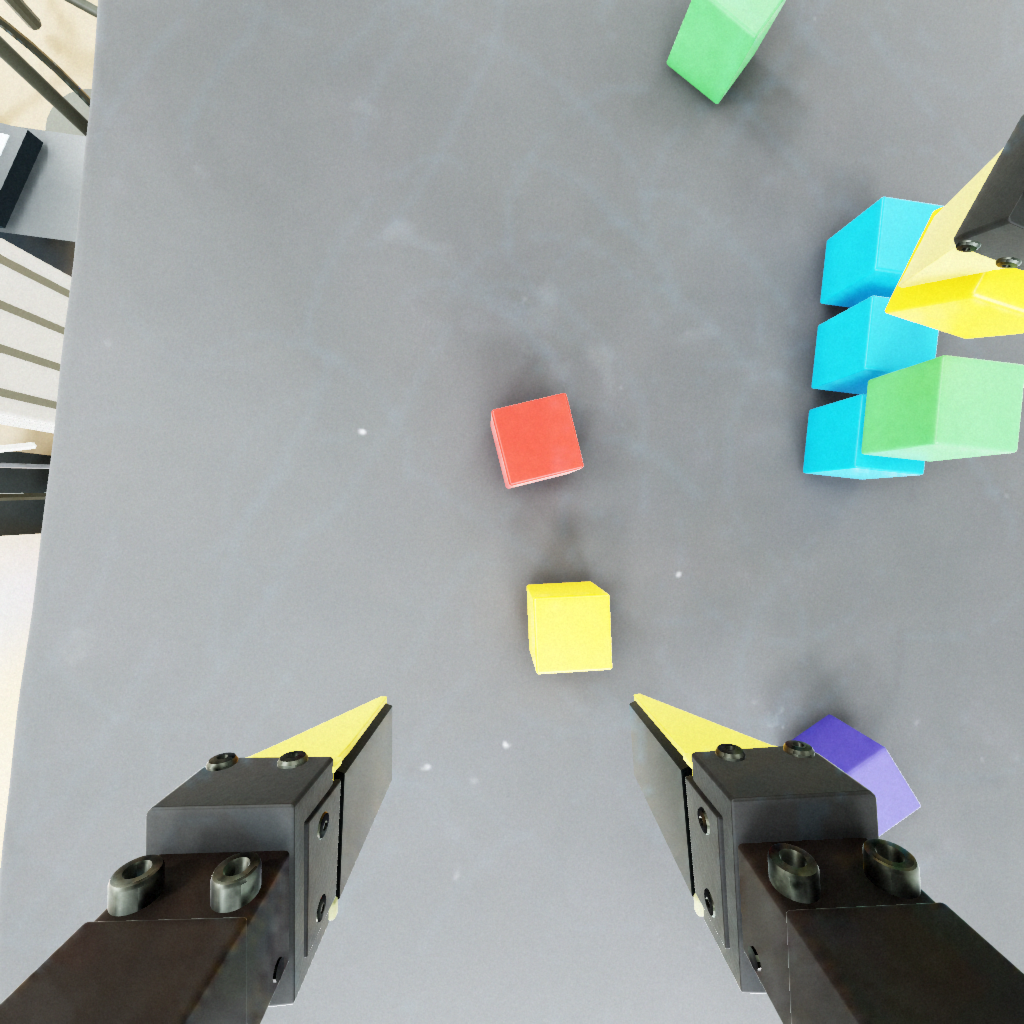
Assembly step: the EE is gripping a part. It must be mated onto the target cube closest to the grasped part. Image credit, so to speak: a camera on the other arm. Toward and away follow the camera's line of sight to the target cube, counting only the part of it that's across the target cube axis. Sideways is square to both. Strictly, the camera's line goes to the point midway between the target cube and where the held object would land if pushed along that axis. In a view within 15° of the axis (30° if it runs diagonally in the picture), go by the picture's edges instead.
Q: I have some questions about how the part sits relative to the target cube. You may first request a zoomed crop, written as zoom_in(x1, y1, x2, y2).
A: zoom_in(624, 50, 1024, 450)
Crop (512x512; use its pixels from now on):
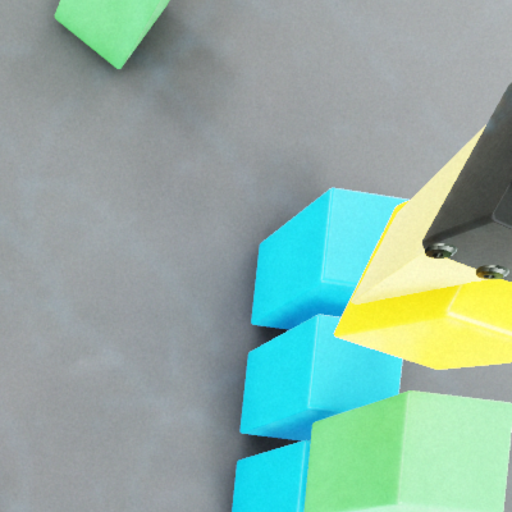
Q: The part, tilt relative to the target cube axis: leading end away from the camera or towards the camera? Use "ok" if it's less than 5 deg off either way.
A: Away
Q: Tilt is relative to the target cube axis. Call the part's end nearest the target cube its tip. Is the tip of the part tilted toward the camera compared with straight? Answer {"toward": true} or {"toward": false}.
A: {"toward": false}
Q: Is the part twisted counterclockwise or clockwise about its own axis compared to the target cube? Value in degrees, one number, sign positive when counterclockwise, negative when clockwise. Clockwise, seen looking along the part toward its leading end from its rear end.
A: -9.5
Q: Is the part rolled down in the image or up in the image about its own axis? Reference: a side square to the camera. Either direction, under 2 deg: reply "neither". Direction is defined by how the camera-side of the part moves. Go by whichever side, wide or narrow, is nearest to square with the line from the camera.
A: Up
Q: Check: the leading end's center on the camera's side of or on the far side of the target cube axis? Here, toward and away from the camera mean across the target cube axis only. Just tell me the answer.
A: Camera's side
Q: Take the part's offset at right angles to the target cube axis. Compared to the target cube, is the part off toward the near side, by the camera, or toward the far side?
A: Toward the near side, 18.3 mm.
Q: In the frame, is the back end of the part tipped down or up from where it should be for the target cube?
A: down
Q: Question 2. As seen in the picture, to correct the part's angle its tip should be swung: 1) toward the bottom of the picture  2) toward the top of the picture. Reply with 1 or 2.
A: 1
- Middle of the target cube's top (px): (358, 366)
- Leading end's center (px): (416, 290)
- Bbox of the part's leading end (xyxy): [329, 204, 507, 371]
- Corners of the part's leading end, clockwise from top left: (394, 204), (507, 242), (436, 371), (329, 336)
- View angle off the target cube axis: 47.2 deg
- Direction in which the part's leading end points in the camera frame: [0.02, -0.29, 0.96]
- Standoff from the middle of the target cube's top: 36.6 mm
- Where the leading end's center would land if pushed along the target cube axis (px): (292, 352)
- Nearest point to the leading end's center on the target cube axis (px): (498, 308)
